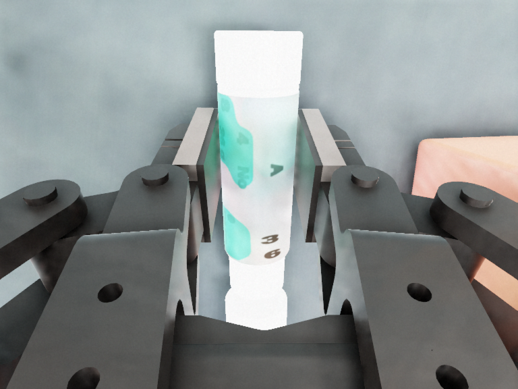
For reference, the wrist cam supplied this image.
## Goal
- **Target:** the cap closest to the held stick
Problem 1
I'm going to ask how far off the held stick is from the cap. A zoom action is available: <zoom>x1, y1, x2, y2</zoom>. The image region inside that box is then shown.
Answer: <zoom>110, 40, 430, 360</zoom>
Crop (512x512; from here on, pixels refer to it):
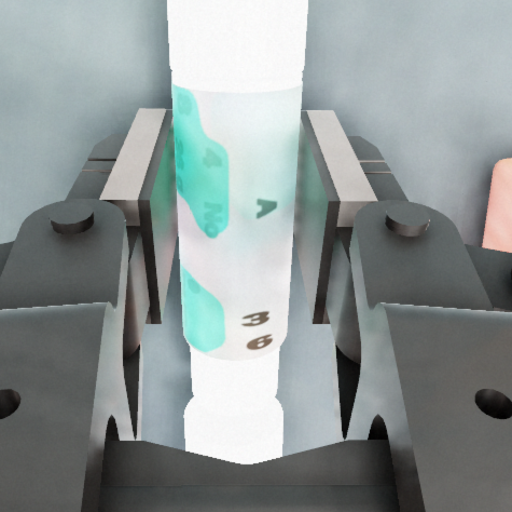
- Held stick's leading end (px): (234, 385)
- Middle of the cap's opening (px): (233, 411)
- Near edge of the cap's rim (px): (234, 441)
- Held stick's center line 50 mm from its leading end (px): (236, 186)
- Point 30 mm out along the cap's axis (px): (231, 297)
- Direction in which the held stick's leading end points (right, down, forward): [-0.01, 0.89, 0.45]
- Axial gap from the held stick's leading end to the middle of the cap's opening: 0.0058 m
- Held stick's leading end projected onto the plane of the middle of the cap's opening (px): (234, 406)
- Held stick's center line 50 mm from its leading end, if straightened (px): (231, 178)

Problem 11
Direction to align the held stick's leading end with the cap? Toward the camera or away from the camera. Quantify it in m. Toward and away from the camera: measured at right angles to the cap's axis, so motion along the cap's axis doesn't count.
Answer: Toward, 0.0022 m

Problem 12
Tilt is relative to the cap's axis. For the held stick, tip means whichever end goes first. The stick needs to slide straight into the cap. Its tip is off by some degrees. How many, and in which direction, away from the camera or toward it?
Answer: 7 degrees, away from the camera.

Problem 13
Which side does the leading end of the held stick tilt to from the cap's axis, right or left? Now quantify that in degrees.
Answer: Left, 1 degree

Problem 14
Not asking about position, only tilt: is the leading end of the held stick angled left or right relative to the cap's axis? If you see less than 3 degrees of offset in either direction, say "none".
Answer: none
